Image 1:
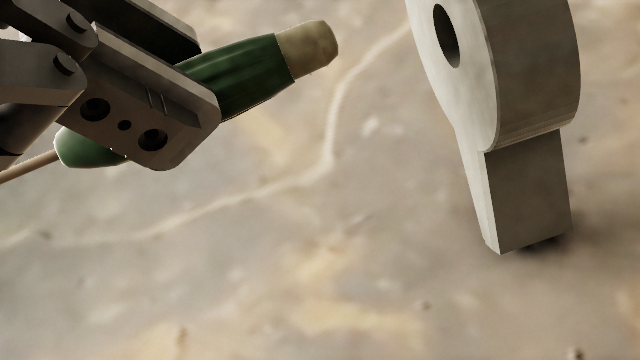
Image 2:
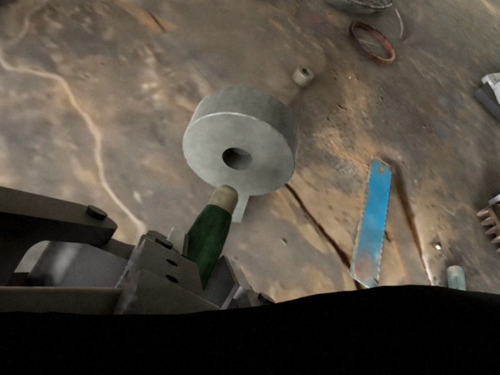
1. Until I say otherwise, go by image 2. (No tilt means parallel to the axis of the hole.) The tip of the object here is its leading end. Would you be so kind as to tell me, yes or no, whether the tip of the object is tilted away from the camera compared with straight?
No

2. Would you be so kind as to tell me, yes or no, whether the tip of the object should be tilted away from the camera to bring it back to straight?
Yes

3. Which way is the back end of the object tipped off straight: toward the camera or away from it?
The back end is tipped away from the camera.

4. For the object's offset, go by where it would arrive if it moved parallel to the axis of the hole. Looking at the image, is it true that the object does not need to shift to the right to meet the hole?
Yes

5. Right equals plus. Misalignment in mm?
0.7 mm

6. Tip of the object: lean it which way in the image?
Left

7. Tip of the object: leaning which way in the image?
Right

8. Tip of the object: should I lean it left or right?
Left.

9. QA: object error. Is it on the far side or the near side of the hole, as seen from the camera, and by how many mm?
Near side, 9.1 mm

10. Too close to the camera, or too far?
Too close.

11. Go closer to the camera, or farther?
Farther.
